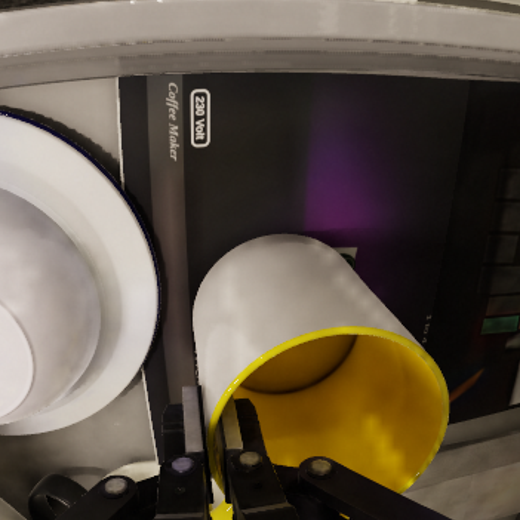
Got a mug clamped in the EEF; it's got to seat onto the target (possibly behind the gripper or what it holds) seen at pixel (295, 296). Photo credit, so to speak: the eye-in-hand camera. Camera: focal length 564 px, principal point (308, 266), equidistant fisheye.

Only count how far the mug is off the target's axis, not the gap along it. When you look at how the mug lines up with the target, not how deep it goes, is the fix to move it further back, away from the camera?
No

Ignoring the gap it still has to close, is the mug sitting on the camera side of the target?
No

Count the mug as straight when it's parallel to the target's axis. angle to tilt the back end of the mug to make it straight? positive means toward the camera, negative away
-8°

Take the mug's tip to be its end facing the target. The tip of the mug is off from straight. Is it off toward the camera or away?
away

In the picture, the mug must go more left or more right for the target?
More right

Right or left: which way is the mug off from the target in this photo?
It's off to the left.
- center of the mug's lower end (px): (278, 314)
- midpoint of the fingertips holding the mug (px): (208, 408)
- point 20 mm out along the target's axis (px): (306, 319)
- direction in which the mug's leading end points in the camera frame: [-0.23, -0.35, 0.91]
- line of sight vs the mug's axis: 27 degrees
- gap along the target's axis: 6.1 mm
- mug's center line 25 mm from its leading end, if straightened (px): (291, 346)
